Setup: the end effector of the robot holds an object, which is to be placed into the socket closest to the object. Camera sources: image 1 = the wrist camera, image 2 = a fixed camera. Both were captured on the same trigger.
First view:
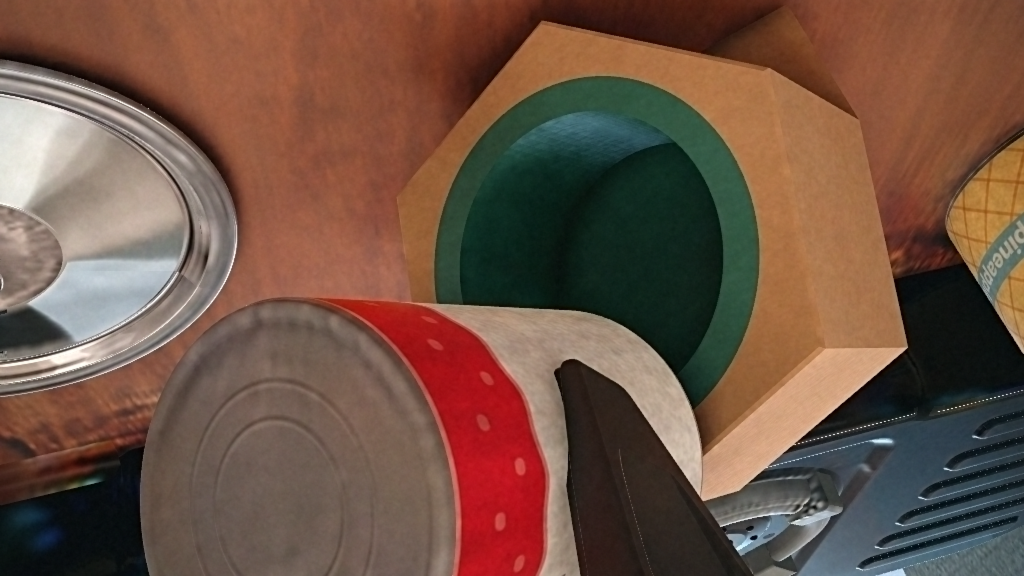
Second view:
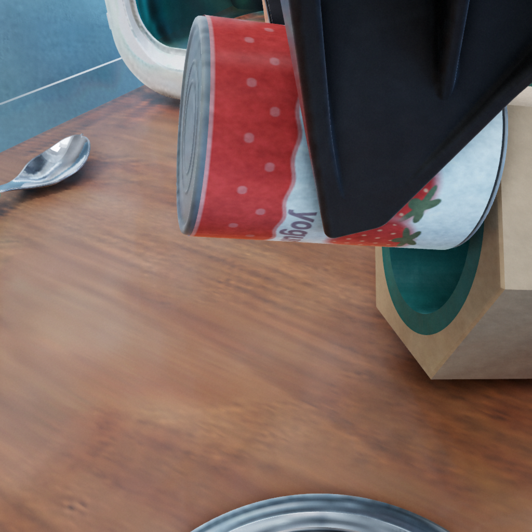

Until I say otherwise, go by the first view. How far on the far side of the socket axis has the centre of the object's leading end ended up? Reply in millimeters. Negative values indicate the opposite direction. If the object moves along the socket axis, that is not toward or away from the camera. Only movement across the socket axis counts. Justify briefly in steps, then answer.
The first view: leading end at [568, 458], socket at [580, 262]
The second view: leading end at [454, 151], socket at [425, 223]
Let g be the gap along the axis, d the offset away from the first view's camera, and s the offset downward in the first view
s ≈ 30.5 mm
In the first view it looks -1.8 mm out along the axis: 0.51 g + 0.85 d - 0.15 s = -1.8
In the second view it looks -5.5 mm out along the axis: 0.9 g - 0.23 d - 0.37 s = -5.5
Solving: g = 6.3 mm, d = -0.5 mm
Final answer: -0.5
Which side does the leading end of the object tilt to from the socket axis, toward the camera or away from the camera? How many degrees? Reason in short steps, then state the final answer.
If it were straight, the object would be seen about 32° from end-on
It's seen about 31° from end-on
Its tail end leans 32 - 31 = 1° toward the camera, so its leading end points away from the camera
Final answer: away, 1°
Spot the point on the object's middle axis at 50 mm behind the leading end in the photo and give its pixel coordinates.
[346, 498]
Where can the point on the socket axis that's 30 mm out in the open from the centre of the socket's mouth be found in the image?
[469, 248]
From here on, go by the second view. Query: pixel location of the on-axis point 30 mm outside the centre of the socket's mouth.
[318, 218]
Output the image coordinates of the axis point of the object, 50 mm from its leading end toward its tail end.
[240, 132]
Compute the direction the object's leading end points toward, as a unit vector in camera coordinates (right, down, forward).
[0.97, 0.05, 0.22]
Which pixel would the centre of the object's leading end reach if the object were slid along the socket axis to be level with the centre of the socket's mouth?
[479, 153]
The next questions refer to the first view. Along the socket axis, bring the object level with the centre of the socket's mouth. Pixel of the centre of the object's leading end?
[589, 454]
